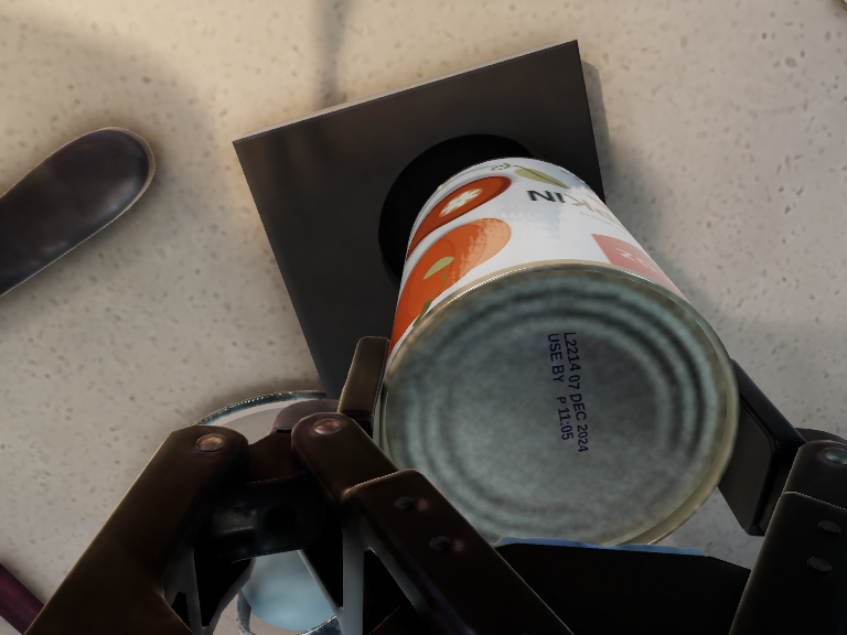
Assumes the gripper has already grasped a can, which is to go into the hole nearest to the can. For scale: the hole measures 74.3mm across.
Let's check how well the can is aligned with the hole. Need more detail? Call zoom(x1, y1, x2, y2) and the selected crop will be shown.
zoom(280, 20, 740, 480)
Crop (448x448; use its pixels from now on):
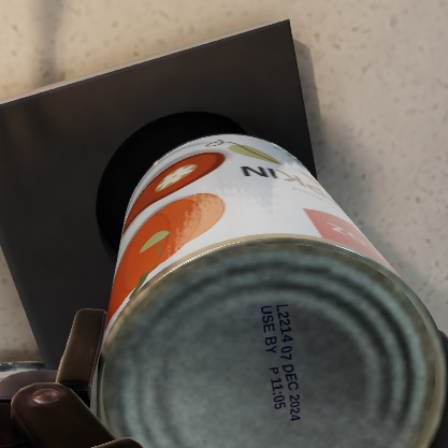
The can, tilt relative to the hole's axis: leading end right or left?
right
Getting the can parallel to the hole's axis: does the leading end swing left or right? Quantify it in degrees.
8° left
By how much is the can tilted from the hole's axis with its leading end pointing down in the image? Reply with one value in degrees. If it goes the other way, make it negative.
-3
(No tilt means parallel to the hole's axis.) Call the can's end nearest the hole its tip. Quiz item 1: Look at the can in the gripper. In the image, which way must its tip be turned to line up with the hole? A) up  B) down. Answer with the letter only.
B
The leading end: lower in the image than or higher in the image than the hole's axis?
lower
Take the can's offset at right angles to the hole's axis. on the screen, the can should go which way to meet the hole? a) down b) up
b
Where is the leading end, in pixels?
(224, 234)
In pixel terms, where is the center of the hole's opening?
(191, 209)
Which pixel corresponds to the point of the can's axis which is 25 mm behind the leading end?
(230, 259)
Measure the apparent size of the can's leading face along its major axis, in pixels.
204
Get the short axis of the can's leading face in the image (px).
191
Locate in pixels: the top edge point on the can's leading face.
(229, 132)
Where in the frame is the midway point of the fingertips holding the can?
(249, 340)
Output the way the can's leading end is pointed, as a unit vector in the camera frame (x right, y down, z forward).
[0.03, -0.39, 0.92]
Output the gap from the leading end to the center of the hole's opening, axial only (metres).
0.0205
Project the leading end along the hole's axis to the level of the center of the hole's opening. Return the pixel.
(212, 220)
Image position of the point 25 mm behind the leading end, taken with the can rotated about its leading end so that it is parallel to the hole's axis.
(240, 255)
